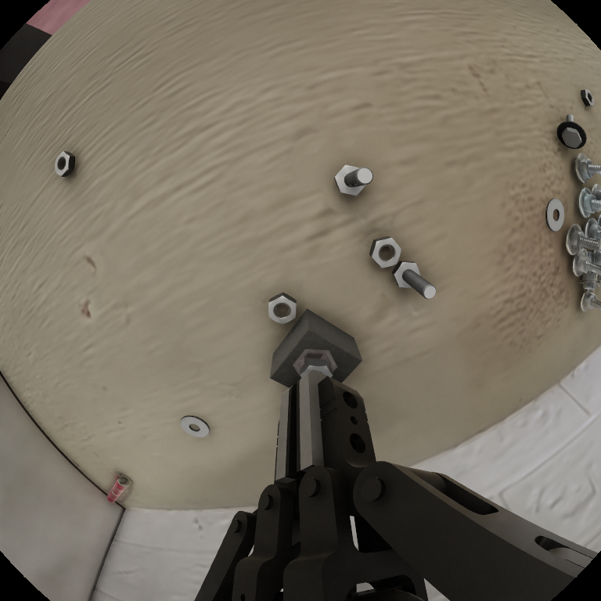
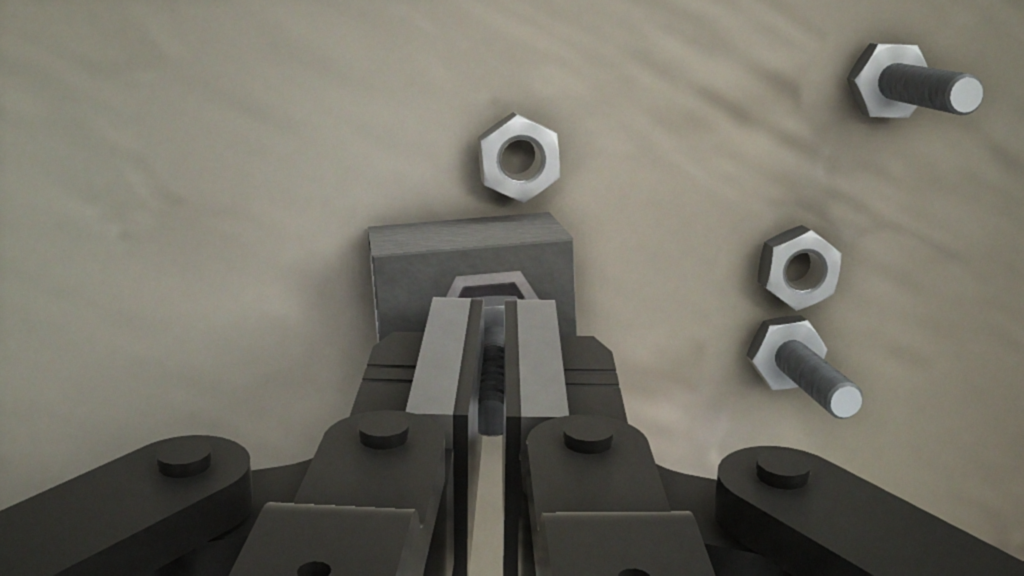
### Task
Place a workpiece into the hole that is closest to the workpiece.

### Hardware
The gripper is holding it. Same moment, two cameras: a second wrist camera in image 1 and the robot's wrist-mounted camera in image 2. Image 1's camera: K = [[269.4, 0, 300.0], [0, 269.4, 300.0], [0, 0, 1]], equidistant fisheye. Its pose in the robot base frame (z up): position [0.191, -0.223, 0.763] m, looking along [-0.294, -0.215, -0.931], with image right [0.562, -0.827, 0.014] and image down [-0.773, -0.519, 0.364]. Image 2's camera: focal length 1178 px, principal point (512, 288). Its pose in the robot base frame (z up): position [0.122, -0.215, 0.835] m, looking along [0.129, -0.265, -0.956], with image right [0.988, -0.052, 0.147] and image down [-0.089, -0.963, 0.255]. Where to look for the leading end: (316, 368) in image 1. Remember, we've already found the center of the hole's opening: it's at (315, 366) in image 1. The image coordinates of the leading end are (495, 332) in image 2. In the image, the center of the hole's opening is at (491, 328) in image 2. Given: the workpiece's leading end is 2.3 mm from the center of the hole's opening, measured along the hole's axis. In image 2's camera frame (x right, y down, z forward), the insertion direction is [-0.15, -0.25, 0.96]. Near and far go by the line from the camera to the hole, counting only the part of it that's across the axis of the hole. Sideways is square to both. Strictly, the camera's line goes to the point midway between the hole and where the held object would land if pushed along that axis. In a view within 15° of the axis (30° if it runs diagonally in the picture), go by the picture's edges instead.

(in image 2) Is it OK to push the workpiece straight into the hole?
Not yet. Tilt the workpiece's back end 11° right and 3° towards the camera, pivoting on its leading end. Then push it straight in.
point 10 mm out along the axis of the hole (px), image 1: (316, 380)
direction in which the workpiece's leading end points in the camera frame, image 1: [-0.02, -0.54, 0.84]
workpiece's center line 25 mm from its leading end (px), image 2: (491, 412)
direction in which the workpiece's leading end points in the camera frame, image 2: [0.01, -0.37, 0.93]
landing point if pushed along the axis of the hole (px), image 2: (493, 328)
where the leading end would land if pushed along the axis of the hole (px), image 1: (315, 365)
